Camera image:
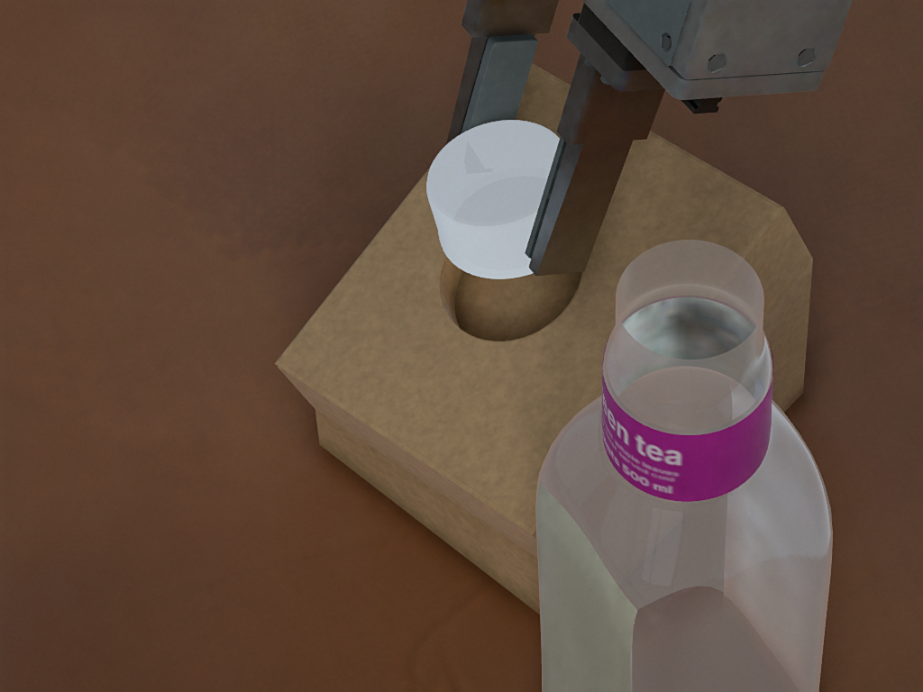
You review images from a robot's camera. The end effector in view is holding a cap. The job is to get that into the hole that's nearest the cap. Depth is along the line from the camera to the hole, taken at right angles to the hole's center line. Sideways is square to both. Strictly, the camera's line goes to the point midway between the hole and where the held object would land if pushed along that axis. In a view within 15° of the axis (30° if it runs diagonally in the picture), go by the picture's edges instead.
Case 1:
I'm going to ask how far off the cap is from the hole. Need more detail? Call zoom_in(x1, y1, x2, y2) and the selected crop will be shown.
zoom_in(340, 100, 690, 450)
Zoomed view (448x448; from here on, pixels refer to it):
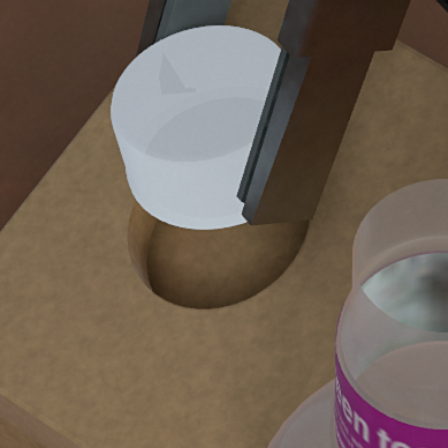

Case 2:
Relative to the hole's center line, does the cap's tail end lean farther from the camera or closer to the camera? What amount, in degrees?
Farther, 9 degrees

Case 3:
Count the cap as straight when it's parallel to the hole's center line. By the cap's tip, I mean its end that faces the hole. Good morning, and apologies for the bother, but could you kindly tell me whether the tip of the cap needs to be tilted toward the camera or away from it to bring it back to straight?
Away

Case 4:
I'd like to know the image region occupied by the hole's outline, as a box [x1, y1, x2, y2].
[127, 135, 310, 309]

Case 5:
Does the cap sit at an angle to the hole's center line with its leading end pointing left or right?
Left

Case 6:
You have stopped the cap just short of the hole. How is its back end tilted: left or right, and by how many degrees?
Right, 13°

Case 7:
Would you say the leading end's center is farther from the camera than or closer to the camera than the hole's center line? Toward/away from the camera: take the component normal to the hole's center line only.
Farther

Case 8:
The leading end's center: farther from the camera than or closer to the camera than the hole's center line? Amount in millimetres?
Farther, 5.9 mm

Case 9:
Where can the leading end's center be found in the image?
[221, 157]

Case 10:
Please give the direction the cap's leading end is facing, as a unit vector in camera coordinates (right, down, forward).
[0.21, 0.64, 0.73]

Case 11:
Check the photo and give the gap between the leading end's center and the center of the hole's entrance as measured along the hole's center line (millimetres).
10.4 mm

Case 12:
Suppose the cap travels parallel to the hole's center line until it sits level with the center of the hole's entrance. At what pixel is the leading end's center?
[236, 179]

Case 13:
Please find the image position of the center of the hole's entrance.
[218, 221]
